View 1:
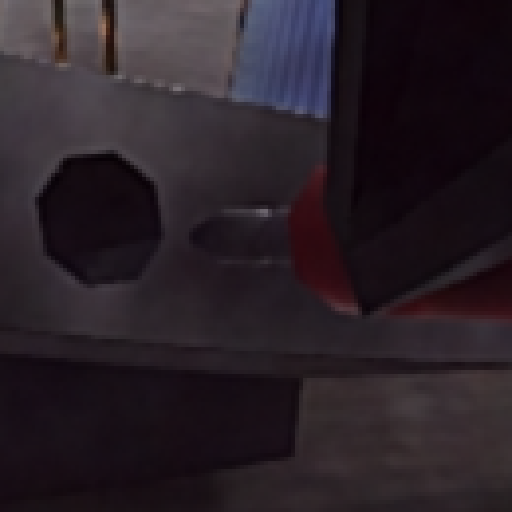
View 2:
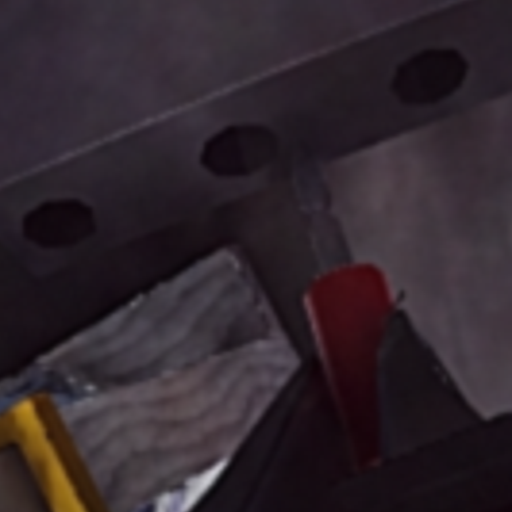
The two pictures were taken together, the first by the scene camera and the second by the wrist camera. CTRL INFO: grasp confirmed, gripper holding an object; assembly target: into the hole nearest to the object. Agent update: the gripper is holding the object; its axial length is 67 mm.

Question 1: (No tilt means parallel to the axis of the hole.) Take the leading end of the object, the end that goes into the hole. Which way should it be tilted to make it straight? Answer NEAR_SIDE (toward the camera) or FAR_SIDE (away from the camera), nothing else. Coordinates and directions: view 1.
NEAR_SIDE

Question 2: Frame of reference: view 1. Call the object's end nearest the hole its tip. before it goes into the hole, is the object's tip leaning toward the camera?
no

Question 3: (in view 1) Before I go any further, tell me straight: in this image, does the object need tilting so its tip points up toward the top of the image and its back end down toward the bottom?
No

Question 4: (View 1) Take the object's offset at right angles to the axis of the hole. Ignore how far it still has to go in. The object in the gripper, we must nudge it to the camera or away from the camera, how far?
To the camera, 10.4 mm.

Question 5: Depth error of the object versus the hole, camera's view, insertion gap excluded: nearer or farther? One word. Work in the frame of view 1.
farther

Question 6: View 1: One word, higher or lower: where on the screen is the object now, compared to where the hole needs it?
lower
